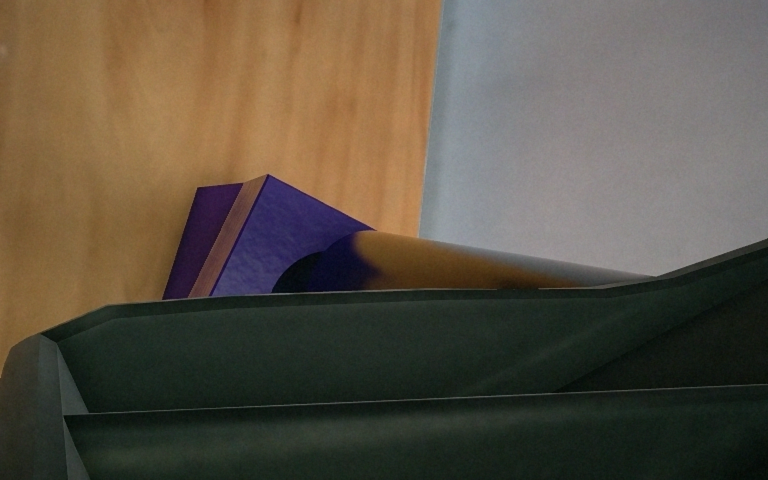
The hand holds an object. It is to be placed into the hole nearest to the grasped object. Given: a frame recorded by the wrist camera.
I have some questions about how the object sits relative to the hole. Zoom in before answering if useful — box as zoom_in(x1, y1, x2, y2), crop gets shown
zoom_in(240, 190, 530, 480)
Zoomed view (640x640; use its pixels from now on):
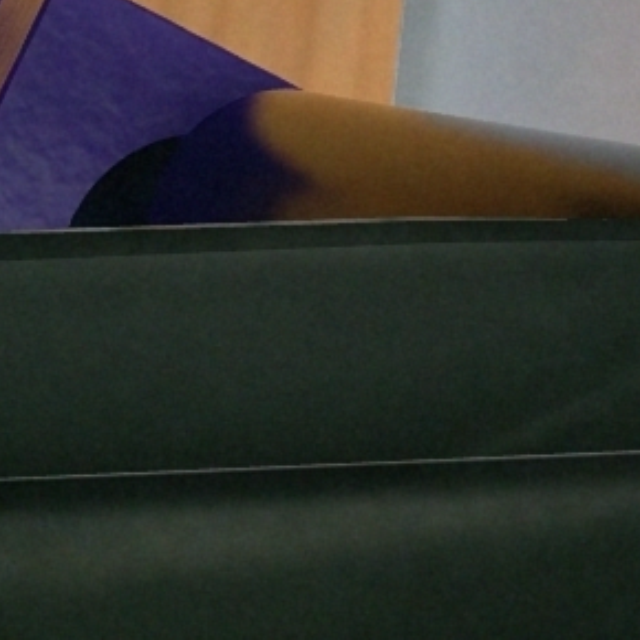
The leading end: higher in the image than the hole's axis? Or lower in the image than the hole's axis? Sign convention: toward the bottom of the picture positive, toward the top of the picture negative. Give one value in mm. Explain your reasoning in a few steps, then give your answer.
Leading end at x=281, y=224, hole at x=202, y=280
Gap along the axis ≈ 8.3 mm
Pushed straight in, it lands at x=260, y=221
Its miss has a component of 71.4 px toward the top of the picture
Scale that way ≈ 7.58 px/mm
Offset = 71.4 / 7.58 = 9.4 mm
Answer: -9.4
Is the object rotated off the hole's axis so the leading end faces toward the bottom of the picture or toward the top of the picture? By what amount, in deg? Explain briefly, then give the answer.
Leading end at x=281, y=224
10 mm back along its center line: x=305, y=235
If it were straight, that would be at x=308, y=229
The difference has a component of 5.8 px toward the bottom of the picture
At about 8.12 px/mm, that's 5.8 / 8.12 = 0.7 mm
Its rear end leans asin(0.7 / 10) = 4° that way, so its leading end points toward the top of the picture
Answer: 4 degrees up
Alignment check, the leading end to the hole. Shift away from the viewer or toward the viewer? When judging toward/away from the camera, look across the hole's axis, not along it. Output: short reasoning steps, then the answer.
Leading end at x=281, y=224, hole at x=202, y=280
Gap along the axis ≈ 8.3 mm
Pushed straight in, it lands at x=260, y=221
Its miss has a component of 42.1 px away from the viewer
Scale that way ≈ 7.16 px/mm
Offset = 42.1 / 7.16 = 5.9 mm
Answer: toward
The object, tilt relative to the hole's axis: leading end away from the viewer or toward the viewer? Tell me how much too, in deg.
1 degree away
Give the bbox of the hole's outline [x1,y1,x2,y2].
[57, 133, 339, 427]
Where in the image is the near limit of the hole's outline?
x=61, y=247
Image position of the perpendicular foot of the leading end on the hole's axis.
x=221, y=286
